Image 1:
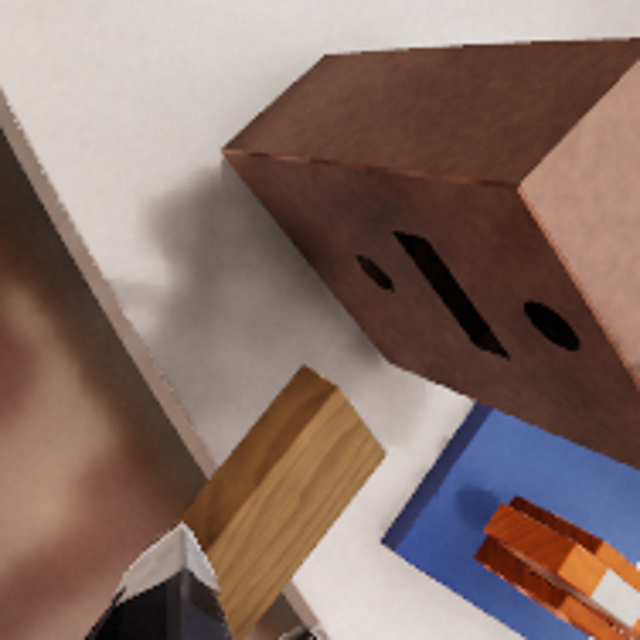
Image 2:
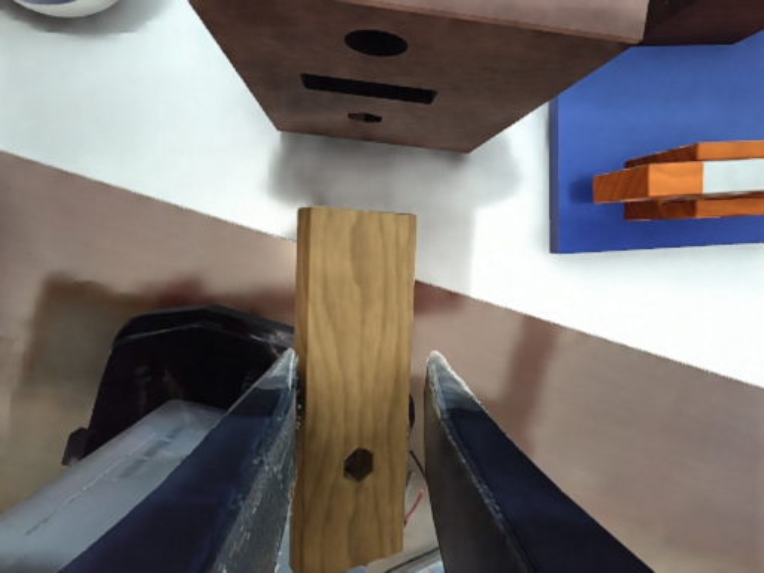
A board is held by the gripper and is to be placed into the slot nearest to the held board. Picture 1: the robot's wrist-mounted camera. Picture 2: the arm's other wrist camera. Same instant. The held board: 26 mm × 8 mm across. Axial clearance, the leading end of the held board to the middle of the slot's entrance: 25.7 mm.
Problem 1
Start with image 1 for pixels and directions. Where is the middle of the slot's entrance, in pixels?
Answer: (452, 296)
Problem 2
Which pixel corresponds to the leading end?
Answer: (348, 411)
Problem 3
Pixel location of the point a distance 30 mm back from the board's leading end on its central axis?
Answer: (230, 559)
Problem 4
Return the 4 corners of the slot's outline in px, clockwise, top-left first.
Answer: (390, 230), (426, 237), (512, 360), (476, 347)
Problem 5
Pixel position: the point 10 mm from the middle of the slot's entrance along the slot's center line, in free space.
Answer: (412, 339)
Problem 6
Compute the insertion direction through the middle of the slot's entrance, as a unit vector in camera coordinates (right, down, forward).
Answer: [0.65, -0.70, 0.30]
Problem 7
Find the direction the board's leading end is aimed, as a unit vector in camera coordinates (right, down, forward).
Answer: [0.59, -0.75, 0.29]
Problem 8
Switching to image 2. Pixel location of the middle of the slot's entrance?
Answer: (369, 89)
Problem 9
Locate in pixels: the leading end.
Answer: (359, 211)
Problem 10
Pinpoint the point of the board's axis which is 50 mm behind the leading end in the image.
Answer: (351, 433)
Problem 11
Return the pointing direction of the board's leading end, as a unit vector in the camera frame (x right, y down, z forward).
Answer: [0.04, -1.00, -0.07]
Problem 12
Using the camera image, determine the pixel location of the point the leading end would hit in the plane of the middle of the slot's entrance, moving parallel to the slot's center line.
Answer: (371, 90)
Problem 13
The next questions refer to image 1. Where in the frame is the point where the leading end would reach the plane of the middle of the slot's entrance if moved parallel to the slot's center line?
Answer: (453, 298)
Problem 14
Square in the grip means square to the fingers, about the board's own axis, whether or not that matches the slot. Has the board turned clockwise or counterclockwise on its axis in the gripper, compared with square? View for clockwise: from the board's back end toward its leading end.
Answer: Clockwise
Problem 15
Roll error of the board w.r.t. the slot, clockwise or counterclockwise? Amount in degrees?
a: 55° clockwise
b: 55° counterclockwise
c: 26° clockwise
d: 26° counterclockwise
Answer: c
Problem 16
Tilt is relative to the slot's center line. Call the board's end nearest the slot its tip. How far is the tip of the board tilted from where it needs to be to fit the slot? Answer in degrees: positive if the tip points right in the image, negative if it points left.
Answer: -4°
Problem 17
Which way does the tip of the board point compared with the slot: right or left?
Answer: Left
